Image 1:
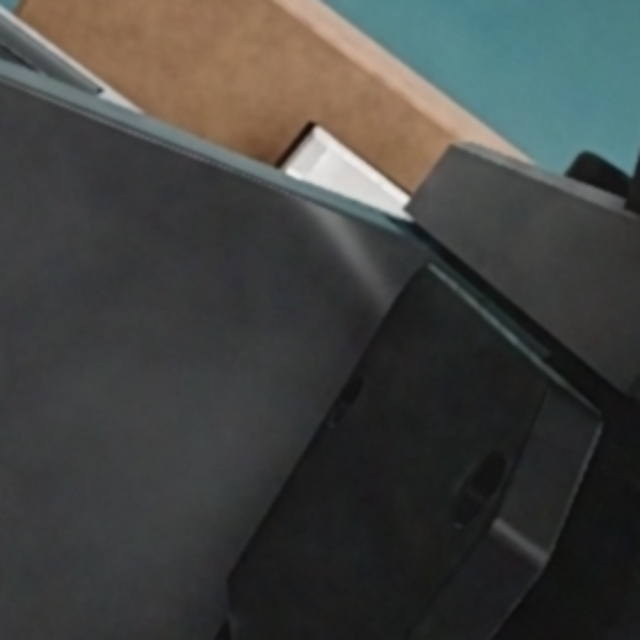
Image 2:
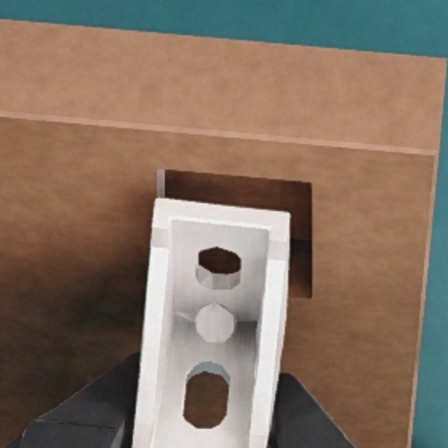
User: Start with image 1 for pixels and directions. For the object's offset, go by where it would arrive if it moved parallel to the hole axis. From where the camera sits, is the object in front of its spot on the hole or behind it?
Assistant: in front
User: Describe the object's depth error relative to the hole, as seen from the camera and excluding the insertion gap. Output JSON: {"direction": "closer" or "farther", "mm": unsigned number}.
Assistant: {"direction": "closer", "mm": 3.0}
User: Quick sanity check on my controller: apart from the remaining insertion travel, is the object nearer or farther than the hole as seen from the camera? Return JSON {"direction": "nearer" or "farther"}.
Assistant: {"direction": "nearer"}
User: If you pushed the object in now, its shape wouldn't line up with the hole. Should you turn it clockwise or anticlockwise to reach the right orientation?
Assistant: Turn it anticlockwise.
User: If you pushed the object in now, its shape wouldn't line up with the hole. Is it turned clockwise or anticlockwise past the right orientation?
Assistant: It's turned clockwise past it.
